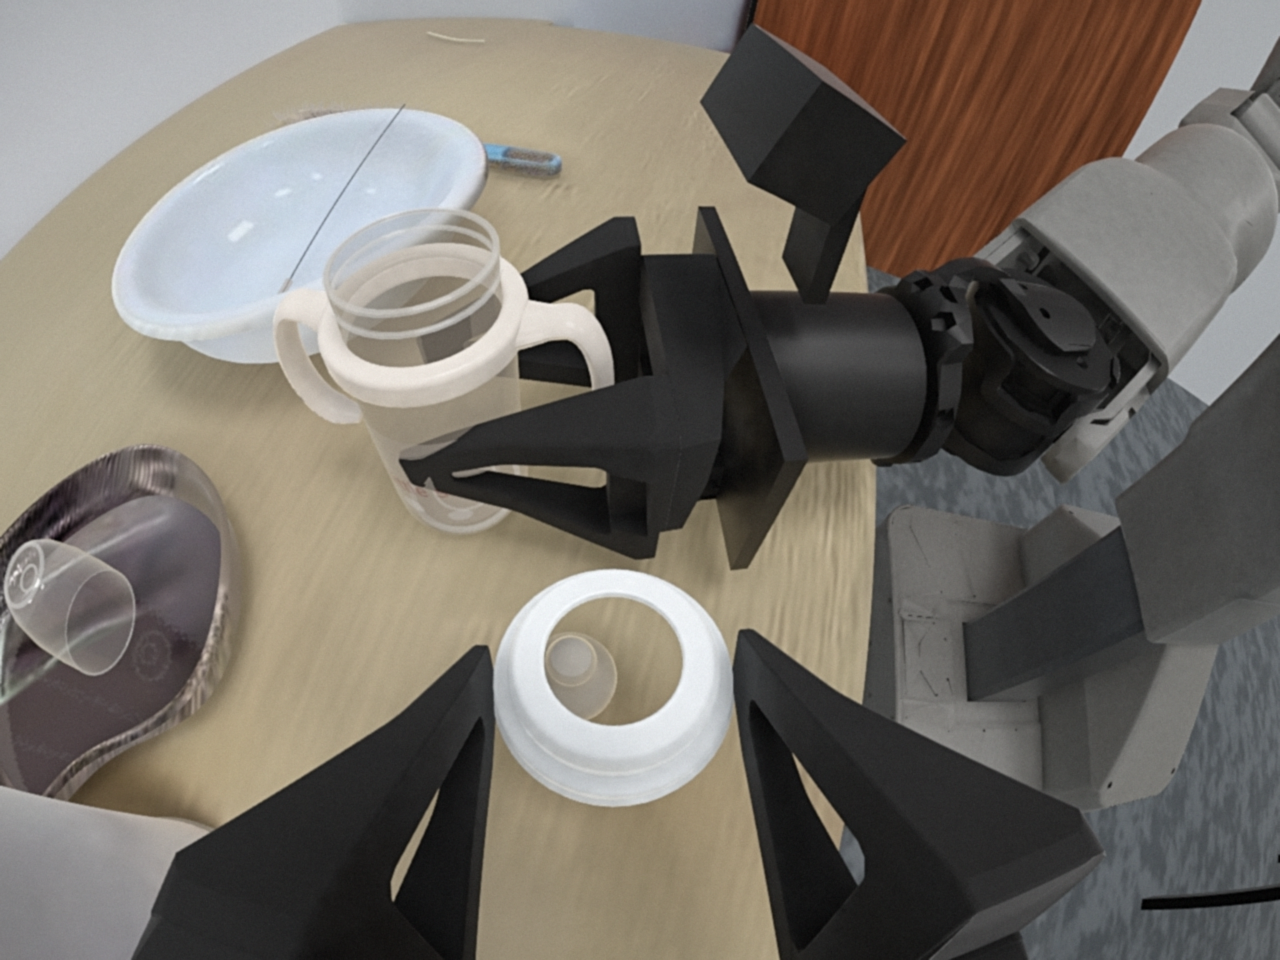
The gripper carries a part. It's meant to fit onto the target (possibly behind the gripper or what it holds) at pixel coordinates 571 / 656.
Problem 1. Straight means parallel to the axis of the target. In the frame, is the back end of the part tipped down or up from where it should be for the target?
up

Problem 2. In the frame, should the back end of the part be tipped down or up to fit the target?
down

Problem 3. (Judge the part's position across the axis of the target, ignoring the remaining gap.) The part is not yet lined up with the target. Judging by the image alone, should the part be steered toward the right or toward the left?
Toward the left

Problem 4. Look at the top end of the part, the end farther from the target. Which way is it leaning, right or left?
Left

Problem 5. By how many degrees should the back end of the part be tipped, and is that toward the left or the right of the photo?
4°, toward the right.

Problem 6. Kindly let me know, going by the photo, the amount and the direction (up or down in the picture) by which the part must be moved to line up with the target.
Up, 8.7 mm

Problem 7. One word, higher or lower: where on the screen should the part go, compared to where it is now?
higher
